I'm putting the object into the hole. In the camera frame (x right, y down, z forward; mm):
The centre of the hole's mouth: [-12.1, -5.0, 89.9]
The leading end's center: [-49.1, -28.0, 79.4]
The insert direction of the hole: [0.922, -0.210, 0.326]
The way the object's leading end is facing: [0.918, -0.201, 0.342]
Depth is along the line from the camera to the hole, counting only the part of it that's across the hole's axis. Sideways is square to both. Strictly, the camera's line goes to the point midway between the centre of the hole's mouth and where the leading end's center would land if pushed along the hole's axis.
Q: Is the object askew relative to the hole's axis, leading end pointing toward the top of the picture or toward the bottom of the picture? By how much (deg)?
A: Down, 1°
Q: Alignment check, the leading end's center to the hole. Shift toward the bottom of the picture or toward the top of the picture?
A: Down
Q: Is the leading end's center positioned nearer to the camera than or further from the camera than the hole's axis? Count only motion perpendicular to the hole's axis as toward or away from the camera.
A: Further
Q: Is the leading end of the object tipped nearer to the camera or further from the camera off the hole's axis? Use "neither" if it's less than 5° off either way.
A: neither
